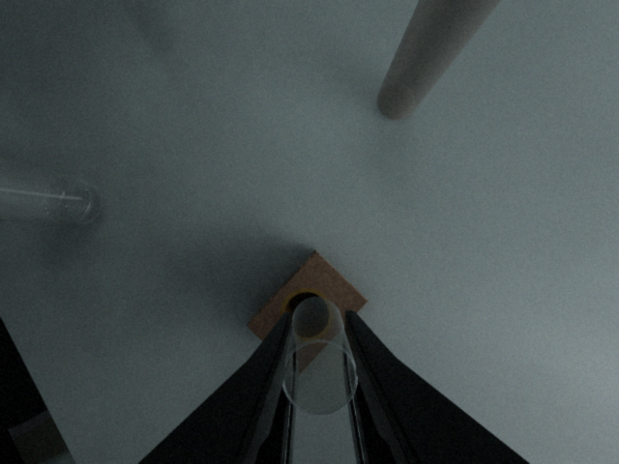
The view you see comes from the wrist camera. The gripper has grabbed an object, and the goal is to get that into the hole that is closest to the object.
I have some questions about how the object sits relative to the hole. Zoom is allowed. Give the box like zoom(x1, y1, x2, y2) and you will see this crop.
zoom(240, 280, 410, 450)
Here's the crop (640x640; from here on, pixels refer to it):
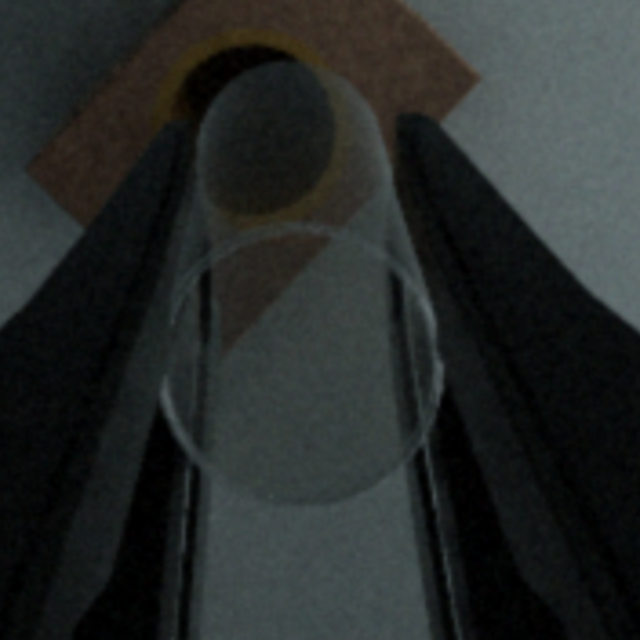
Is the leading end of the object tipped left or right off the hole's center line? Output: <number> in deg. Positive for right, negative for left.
0
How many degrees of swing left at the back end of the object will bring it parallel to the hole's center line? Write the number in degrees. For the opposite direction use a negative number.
0
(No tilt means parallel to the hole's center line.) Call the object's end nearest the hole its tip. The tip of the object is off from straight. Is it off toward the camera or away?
toward
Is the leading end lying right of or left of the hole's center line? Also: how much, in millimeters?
5.2 mm right
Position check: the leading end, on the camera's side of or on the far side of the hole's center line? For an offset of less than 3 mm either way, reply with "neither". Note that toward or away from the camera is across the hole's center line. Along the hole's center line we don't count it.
neither
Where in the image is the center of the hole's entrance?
(251,129)
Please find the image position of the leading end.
(289,152)
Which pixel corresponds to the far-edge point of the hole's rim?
(251,215)
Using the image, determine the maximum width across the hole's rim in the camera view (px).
171
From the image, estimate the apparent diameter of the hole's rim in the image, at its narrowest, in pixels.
167
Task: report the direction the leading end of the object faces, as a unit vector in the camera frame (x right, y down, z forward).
[0.02, -0.02, 1.00]
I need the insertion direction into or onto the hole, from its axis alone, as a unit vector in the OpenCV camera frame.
[0.01, 0.04, 1.00]
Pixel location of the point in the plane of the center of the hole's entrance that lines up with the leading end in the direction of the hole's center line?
(287,116)
